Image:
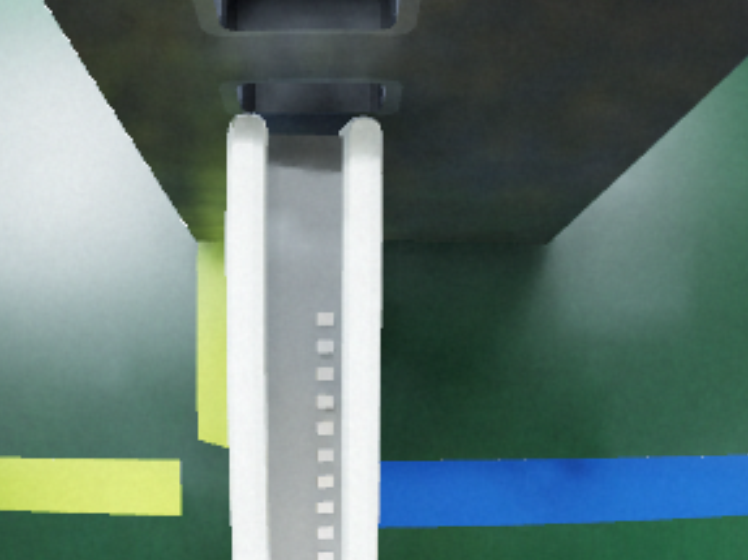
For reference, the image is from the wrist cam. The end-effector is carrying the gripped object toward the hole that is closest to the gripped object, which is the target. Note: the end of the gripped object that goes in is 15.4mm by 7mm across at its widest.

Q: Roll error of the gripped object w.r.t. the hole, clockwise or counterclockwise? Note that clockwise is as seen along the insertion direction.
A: Clockwise
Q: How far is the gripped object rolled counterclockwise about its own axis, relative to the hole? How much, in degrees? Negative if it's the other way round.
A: -9
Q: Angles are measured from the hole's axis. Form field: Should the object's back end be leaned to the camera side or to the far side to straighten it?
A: The back end should be leaned 13° to the camera side.
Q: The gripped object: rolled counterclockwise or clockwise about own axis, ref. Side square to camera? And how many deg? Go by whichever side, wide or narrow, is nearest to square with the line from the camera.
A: Clockwise, 7 deg
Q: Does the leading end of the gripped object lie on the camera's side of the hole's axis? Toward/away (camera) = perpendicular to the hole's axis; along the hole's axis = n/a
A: Yes
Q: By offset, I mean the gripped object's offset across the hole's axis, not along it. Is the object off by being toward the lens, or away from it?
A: Toward the lens, 4.9 mm.
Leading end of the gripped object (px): [303, 118]
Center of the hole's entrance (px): [311, 97]
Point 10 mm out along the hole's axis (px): [310, 181]
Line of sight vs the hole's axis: 64 deg
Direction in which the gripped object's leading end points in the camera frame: [0.00, -0.99, -0.17]
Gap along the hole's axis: 0.48 cm
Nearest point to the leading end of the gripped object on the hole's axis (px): [310, 136]
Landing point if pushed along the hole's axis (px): [304, 78]
